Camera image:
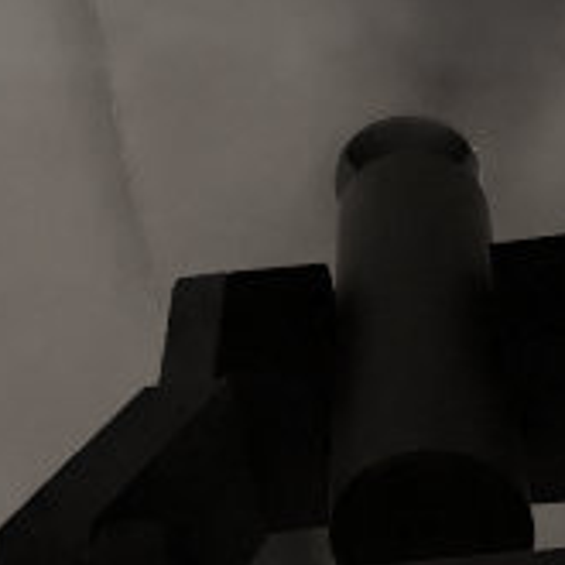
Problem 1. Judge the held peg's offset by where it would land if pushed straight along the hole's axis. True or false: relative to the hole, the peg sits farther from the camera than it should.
False

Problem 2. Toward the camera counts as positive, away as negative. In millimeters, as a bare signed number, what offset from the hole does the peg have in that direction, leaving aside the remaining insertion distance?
4
